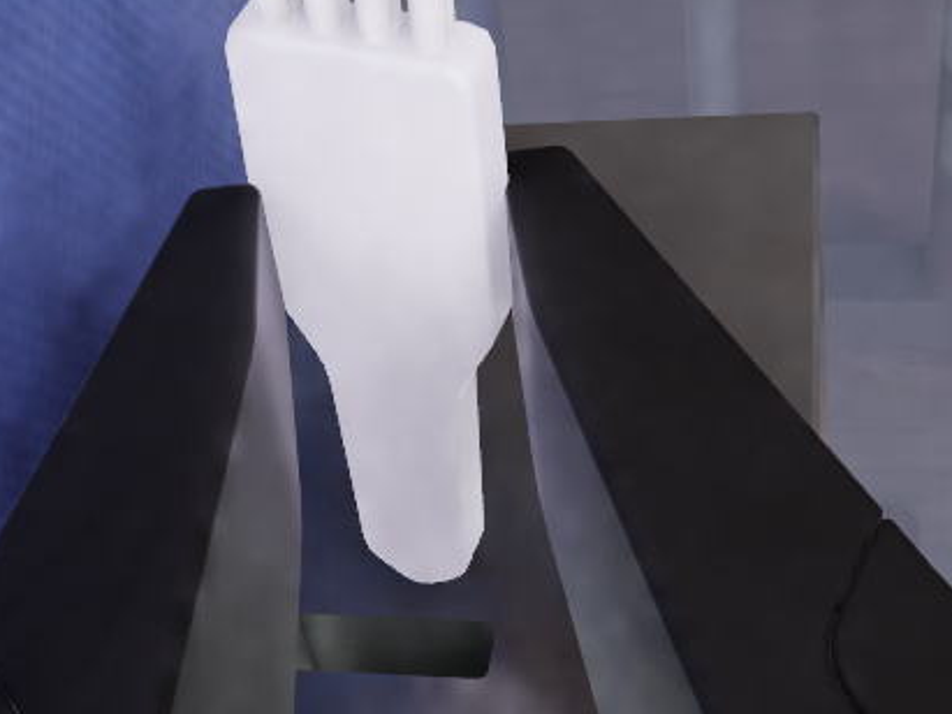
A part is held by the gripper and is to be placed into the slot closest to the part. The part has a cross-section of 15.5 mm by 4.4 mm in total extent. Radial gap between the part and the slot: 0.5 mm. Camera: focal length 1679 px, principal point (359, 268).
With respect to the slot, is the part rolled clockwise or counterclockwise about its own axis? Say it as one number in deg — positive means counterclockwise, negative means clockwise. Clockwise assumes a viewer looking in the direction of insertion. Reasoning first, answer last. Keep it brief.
Across its leading end, its midline runs from (395, 552) to (461, 571)
Matched to the slot, that would run from (393, 558) to (462, 565)
So it's rolled about 12° clockwise
Answer: -12
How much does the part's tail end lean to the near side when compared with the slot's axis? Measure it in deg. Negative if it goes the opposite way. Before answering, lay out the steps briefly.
If it were straight, the part would be seen about 42° from end-on
It's seen about 35° from end-on
Its tail end leans 42 - 35 = 7° to the near side, so its leading end points to the far side
Answer: 7
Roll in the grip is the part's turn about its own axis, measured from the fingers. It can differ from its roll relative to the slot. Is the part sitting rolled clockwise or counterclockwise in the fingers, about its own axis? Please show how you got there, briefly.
Across its leading end, its midline runs from (395, 552) to (461, 571)
Square in the fingers, that would run from (393, 565) to (463, 557)
So it's rolled about 26° clockwise
Answer: clockwise
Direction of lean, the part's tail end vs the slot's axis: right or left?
right
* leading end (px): (428, 561)
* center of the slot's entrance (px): (387, 645)
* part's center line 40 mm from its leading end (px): (373, 159)
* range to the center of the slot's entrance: 13.4 cm
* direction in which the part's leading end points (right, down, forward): [0.11, 0.70, 0.71]
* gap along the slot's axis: 8.9 mm
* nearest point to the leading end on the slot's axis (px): (365, 569)
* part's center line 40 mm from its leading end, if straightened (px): (316, 118)
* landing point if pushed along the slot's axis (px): (447, 637)
